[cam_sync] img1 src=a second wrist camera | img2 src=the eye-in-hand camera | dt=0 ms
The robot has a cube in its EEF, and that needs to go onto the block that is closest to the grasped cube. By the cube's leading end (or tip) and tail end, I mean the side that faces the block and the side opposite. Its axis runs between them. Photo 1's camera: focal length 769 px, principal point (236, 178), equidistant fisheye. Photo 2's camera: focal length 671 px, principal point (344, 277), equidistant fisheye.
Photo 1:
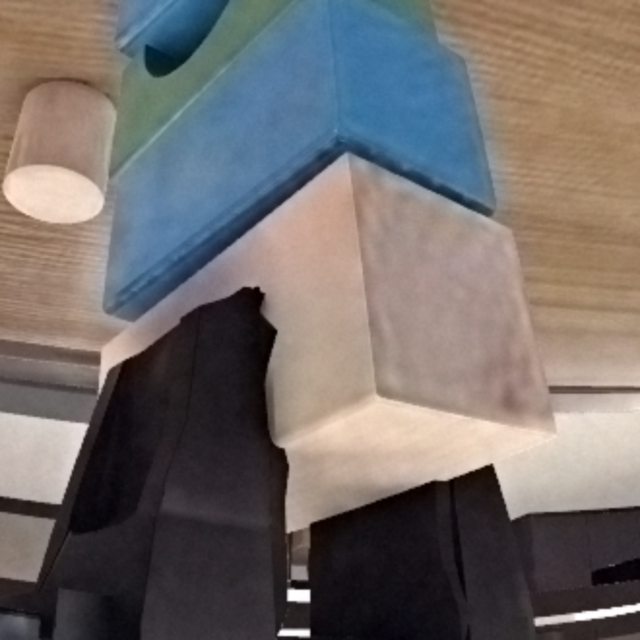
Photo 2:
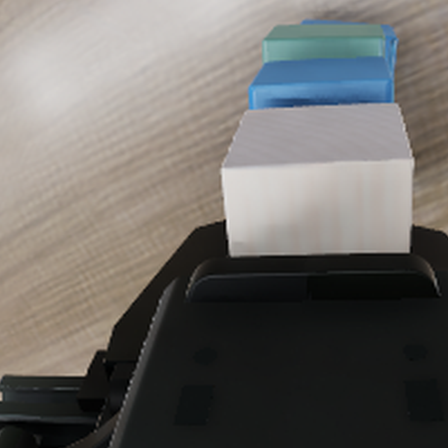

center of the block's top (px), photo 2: (324, 224)
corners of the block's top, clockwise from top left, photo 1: (98, 315), (340, 130), (503, 216), (240, 358)
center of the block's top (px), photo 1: (278, 273)
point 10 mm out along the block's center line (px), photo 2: (324, 244)
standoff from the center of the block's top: 4.6 mm
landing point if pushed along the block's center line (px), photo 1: (286, 268)
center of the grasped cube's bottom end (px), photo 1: (286, 296)
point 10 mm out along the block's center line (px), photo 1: (277, 334)
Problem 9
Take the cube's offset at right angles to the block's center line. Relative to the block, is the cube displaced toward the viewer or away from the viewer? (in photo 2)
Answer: Away from the viewer
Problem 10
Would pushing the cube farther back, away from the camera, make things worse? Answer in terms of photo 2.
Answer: Yes
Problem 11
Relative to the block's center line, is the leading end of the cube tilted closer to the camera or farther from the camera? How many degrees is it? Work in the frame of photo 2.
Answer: 4° closer
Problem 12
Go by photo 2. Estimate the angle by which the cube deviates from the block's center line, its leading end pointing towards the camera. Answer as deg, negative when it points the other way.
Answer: 4
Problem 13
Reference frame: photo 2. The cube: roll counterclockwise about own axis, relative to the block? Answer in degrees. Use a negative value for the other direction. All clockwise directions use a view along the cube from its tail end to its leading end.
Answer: 0
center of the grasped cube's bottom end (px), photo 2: (325, 241)
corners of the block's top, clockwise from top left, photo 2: (245, 83), (395, 79), (392, 343), (266, 346)
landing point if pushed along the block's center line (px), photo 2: (325, 232)
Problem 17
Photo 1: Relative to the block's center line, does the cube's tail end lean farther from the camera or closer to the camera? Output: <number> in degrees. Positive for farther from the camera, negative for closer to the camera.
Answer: -3
